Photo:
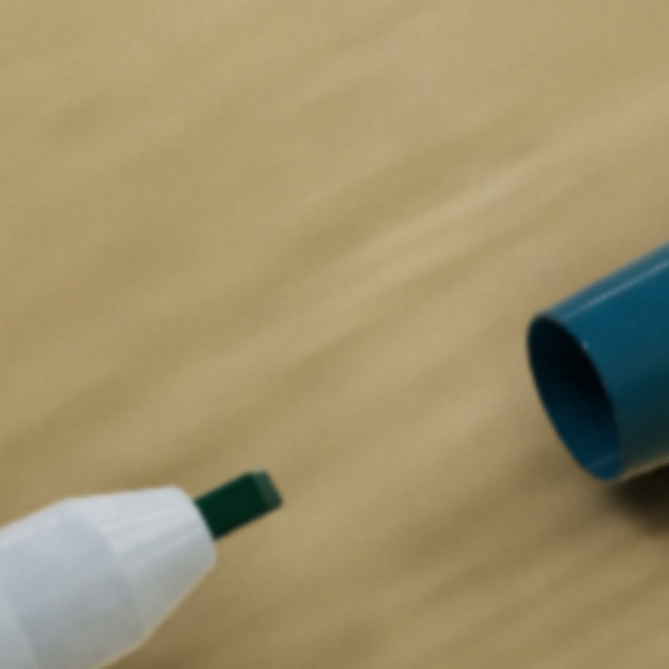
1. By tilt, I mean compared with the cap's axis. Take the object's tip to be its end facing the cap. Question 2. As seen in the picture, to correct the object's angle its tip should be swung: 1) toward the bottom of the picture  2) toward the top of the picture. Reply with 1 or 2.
1

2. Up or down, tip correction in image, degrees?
Down 2.3°

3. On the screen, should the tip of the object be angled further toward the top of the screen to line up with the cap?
No

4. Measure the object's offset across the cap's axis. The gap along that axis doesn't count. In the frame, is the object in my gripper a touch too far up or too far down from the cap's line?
up

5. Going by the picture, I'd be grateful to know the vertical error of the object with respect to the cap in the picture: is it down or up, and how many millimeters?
Up, 3.4 mm

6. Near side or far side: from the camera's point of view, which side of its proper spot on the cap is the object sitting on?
Near side

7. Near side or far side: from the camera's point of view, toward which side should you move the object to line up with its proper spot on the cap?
Far side

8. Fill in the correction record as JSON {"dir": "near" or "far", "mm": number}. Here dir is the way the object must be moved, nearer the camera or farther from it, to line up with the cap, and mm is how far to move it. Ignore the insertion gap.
{"dir": "far", "mm": 2.9}
